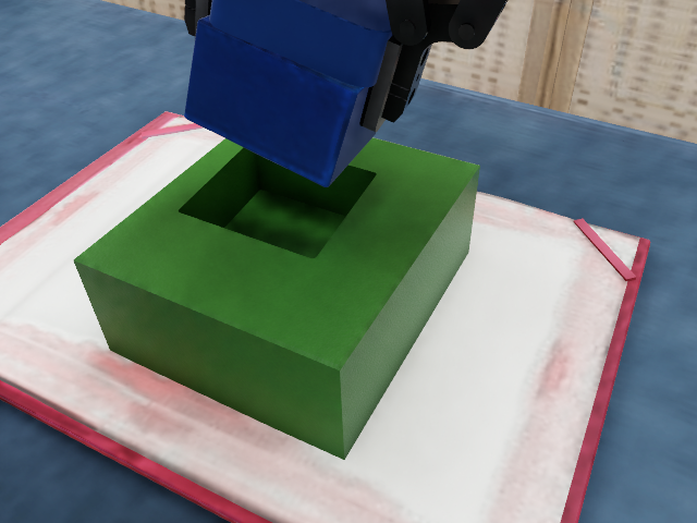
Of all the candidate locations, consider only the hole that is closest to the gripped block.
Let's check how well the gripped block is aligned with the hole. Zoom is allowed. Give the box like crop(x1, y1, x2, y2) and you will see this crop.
crop(100, 0, 480, 380)
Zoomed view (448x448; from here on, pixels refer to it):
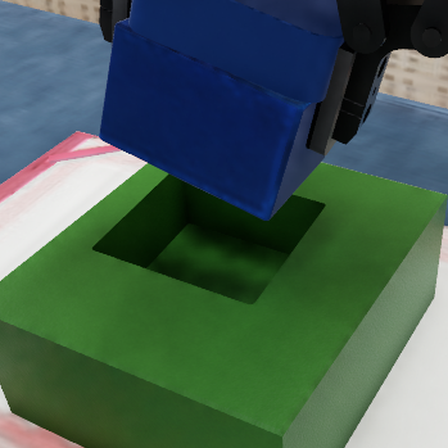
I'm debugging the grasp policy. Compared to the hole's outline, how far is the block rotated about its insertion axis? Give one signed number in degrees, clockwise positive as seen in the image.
-3°
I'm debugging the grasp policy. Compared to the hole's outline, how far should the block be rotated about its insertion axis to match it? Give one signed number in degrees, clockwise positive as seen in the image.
3°
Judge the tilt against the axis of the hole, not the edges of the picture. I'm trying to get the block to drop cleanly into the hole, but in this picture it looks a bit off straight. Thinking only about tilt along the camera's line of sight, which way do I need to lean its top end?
Toward the camera
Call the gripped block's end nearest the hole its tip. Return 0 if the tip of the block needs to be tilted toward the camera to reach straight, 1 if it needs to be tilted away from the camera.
1
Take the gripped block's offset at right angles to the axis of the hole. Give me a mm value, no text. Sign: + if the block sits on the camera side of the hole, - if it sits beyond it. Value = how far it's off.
-2.2
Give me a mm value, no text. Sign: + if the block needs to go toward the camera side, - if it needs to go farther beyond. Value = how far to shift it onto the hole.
2.2
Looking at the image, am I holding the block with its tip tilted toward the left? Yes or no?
Yes
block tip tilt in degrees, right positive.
-18
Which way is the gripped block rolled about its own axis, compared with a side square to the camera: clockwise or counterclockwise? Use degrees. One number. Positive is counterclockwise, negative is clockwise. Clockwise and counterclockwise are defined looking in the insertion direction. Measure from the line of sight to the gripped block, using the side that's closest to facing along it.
-22
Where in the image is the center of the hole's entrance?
(212, 225)
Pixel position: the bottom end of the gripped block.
(218, 150)
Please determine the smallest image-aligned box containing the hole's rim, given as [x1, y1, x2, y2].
[82, 163, 335, 305]
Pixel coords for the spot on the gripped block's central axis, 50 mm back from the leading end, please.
(254, 4)
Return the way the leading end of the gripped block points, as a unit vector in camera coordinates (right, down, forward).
[-0.27, 0.76, 0.58]
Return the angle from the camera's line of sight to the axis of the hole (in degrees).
54 degrees
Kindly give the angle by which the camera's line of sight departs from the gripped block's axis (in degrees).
64 degrees
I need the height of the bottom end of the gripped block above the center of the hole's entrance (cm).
2.95 cm
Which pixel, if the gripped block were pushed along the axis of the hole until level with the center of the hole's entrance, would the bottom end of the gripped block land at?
(225, 221)
